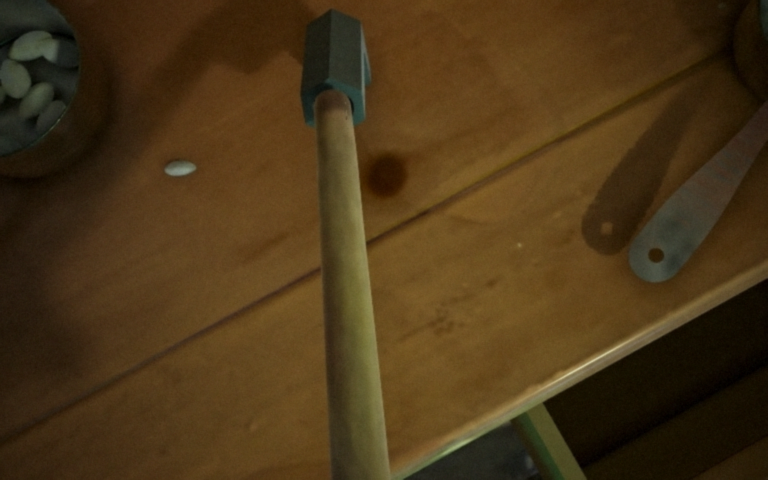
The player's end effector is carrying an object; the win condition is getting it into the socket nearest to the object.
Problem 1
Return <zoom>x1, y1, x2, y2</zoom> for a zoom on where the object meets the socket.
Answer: <zoom>270, 20, 440, 190</zoom>
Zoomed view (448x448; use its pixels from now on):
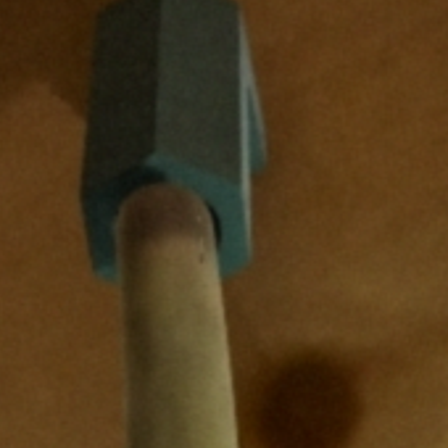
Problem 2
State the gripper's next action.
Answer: Tilt the object's rear end 3.9° left and 3.1° closer to the camera, pivoting on its leading end. Shift the object 6.6 mm farther from the camera. Then slide it straight in.
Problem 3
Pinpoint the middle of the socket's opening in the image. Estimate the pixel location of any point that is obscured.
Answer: [166, 232]
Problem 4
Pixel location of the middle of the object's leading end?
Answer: [162, 211]
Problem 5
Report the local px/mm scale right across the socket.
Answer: 8.1
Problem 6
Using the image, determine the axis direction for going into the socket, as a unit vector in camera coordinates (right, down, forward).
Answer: [-0.03, -0.69, 0.72]
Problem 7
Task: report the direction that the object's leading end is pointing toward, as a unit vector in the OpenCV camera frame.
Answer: [-0.10, -0.73, 0.67]
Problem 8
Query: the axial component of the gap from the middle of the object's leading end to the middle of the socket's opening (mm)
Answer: 5.4
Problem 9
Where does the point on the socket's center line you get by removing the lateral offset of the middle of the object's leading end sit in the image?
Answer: [165, 257]
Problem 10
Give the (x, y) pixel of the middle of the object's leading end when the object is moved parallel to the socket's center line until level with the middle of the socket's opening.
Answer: [163, 186]
